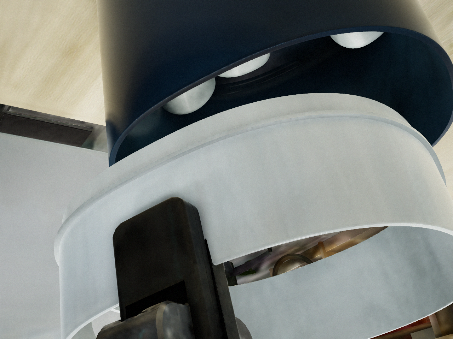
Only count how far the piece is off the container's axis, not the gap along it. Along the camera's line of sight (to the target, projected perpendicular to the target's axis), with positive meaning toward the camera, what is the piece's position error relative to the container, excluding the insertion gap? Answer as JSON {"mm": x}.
{"mm": 6.5}

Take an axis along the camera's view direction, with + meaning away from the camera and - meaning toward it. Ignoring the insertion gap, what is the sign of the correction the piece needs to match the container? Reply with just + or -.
+

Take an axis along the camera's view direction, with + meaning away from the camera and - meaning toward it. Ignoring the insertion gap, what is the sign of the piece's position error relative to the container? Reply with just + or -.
-

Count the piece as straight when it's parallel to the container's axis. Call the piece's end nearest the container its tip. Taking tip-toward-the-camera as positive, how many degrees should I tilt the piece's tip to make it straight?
6 degrees

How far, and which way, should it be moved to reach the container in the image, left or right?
19.7 mm right

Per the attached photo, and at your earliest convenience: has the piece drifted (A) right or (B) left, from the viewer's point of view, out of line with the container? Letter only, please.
B

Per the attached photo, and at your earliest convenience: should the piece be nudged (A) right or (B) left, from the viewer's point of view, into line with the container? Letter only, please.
A
